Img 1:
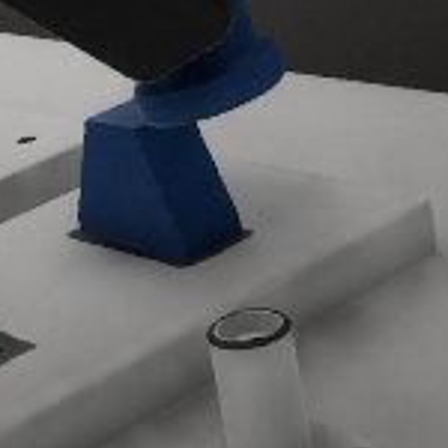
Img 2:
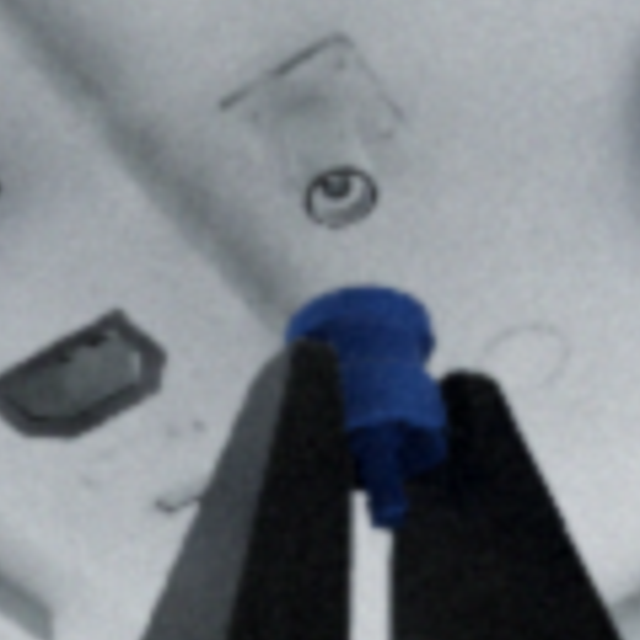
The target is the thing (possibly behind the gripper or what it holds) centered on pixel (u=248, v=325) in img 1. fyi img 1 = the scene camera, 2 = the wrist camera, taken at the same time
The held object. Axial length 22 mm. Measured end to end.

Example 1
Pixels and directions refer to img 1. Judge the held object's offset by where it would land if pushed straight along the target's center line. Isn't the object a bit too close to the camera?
No
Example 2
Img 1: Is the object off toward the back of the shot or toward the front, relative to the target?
Toward the back
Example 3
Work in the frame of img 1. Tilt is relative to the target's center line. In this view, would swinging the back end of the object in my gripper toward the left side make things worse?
Yes
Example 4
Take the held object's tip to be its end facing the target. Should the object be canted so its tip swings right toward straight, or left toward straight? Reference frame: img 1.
Left
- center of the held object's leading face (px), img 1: [215, 96]
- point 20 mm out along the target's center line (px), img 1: [214, 135]
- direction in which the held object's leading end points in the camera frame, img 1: [0.35, 0.90, 0.26]
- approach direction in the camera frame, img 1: [0.19, 0.93, 0.32]
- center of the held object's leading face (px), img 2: [356, 329]
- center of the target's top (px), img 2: [341, 200]
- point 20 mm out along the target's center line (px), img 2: [380, 316]
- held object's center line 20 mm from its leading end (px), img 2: [386, 499]
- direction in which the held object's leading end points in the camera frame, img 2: [-0.17, -0.64, 0.75]
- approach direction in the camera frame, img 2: [-0.25, -0.50, 0.83]
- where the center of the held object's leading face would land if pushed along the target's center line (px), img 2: [314, 194]
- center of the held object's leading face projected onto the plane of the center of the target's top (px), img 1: [252, 310]
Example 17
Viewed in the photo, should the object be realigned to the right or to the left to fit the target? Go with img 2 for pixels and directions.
Right
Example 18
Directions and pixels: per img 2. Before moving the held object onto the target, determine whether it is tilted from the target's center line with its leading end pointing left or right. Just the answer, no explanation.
right
